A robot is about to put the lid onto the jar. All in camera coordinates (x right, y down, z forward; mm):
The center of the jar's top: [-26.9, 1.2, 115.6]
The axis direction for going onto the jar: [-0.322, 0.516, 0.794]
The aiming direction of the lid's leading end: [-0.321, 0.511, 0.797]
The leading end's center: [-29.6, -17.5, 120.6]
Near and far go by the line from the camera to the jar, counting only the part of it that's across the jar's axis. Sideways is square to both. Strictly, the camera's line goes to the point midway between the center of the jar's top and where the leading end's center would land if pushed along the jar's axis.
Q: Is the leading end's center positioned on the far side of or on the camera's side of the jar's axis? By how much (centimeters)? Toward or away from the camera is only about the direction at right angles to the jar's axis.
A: far side, 1.82 cm
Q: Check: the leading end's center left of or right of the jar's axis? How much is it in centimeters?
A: left, 0.54 cm
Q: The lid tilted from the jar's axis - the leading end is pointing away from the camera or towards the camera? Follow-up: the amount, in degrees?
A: 0 degrees
